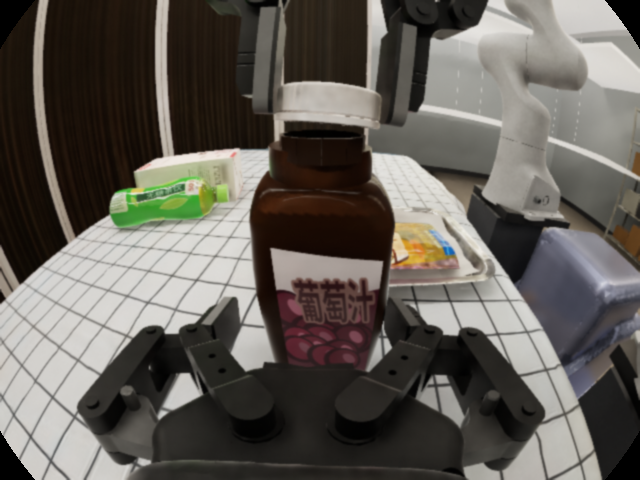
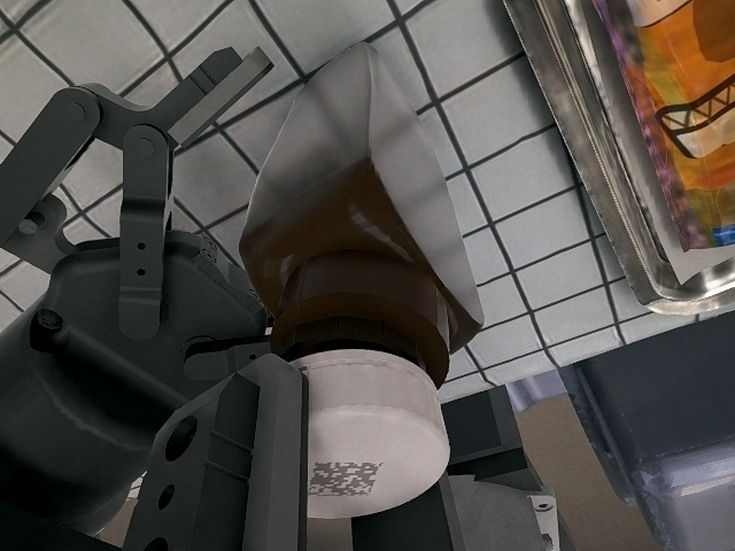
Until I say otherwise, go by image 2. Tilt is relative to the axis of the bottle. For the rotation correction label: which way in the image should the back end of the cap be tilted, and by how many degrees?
Left, 6°

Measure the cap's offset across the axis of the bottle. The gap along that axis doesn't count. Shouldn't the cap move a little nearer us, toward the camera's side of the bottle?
Yes

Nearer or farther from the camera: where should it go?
nearer

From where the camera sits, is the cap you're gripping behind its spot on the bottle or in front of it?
Behind
